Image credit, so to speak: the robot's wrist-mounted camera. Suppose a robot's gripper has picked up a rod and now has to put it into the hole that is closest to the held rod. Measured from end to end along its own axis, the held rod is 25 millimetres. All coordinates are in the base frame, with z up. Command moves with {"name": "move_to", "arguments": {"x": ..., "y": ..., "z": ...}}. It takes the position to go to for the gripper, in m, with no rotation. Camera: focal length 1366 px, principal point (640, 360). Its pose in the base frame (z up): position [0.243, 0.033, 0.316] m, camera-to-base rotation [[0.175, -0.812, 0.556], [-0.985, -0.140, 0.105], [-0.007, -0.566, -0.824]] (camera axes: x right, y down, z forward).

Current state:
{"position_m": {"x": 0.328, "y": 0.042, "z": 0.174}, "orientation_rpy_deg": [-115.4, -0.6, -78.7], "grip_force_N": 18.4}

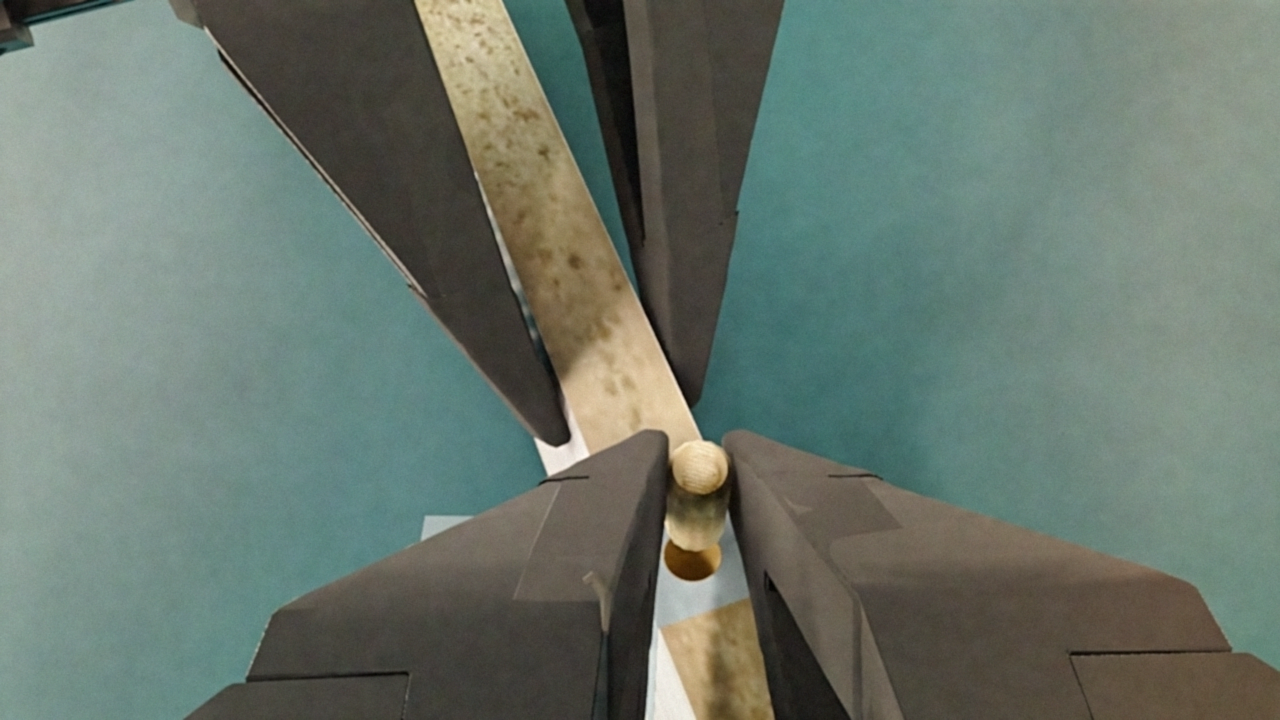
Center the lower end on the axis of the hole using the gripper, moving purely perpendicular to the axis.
{"name": "move_to", "arguments": {"x": 0.326, "y": 0.042, "z": 0.174}}
